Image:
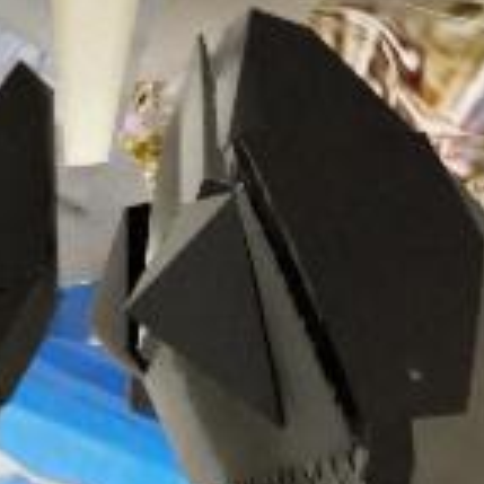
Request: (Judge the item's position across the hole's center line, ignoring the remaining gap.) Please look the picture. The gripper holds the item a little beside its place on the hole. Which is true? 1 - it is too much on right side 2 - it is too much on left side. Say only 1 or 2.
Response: 1
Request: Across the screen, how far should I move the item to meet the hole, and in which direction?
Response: 2.5 mm to the left
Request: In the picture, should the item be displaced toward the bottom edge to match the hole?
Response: Yes
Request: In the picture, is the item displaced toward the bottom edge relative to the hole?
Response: No
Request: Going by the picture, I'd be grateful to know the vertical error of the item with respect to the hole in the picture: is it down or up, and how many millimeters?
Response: Up, 4.4 mm
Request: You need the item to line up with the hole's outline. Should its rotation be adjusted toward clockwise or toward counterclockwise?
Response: It should be adjusted toward clockwise.
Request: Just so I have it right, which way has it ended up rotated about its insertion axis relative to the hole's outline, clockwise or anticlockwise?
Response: Anticlockwise
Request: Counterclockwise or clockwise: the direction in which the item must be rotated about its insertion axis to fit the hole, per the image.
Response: clockwise
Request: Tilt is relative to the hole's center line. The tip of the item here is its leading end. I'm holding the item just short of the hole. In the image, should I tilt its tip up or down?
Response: Up
